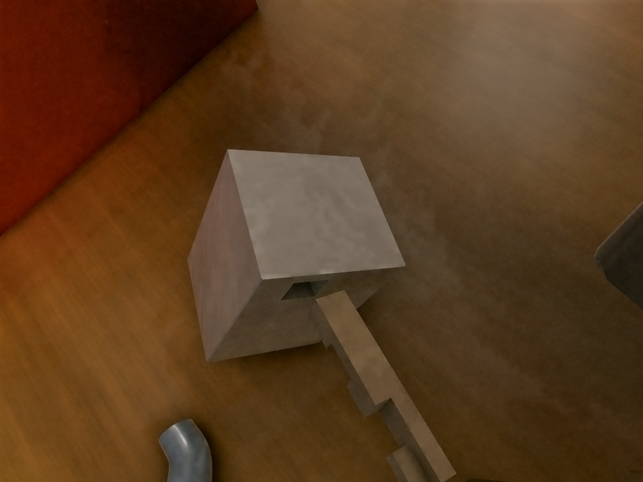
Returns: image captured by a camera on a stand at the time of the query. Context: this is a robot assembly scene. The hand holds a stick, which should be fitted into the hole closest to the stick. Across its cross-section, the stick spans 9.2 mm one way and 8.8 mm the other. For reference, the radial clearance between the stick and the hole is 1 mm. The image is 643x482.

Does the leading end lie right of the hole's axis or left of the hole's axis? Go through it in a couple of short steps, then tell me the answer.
Leading end at (326, 302), hole at (304, 290)
Gap along the axis ≈ 5.2 mm
Pushed straight in, it lands at (320, 286)
Its miss has a component of 16.3 px right
Scale that way ≈ 3.54 px/mm
Offset = 16.3 / 3.54 = 4.6 mm
Answer: Right
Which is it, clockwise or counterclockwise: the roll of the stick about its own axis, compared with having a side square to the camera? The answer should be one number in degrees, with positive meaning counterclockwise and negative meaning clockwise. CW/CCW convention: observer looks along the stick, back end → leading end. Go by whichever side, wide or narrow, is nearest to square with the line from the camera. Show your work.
Across its leading end, its midline runs from (311, 307) to (339, 298)
Square to the camera, that would run from (311, 311) to (340, 294)
So it's rolled about 29° clockwise
Answer: -29
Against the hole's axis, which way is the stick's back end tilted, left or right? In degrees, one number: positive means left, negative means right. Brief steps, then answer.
Leading end at (326, 302)
30 mm back along its center line: (382, 401)
If it were straight, that would be at (361, 412)
The difference has a component of 23.1 px right
At about 4.02 px/mm, that's 23.1 / 4.02 = 5.7 mm
Its back end leans asin(5.7 / 30) = 11° that way, so its leading end points left
Answer: -11
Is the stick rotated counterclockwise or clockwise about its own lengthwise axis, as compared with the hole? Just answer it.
Counterclockwise
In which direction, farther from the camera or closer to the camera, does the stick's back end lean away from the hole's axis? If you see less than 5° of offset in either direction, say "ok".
ok
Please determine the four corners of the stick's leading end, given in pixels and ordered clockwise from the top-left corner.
(315, 299), (344, 289), (335, 306), (308, 315)
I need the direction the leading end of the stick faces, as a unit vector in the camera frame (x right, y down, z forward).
[-0.46, -0.74, 0.48]
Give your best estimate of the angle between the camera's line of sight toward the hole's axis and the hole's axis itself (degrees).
69
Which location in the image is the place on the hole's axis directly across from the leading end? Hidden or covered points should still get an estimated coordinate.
(309, 306)
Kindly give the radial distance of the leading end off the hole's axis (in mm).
4.7
